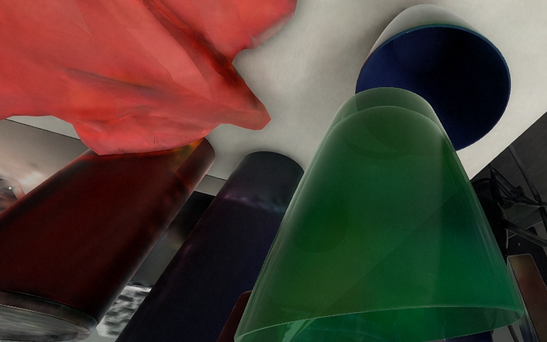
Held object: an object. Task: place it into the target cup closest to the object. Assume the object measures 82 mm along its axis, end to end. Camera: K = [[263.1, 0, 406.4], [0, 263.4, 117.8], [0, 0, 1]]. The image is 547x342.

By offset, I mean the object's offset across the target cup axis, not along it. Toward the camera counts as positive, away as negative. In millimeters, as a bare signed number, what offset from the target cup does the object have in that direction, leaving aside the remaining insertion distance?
-8.1
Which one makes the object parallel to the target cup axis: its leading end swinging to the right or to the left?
Right
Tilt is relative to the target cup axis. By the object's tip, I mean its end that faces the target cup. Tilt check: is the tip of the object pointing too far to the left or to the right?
left
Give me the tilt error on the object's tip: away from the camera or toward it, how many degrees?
Toward the camera, 7°
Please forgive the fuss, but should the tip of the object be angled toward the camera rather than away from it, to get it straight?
No
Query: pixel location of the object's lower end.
(386, 125)
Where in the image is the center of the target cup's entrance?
(432, 101)
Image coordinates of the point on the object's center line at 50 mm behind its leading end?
(389, 223)
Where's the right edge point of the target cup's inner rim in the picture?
(507, 98)
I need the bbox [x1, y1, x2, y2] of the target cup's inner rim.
[358, 27, 508, 153]
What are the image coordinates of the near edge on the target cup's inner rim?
(435, 26)
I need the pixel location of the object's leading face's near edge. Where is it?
(381, 85)
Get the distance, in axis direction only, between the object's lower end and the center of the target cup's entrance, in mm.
8.0 mm
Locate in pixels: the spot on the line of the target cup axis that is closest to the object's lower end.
(434, 110)
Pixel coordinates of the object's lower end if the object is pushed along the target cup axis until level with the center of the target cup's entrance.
(386, 115)
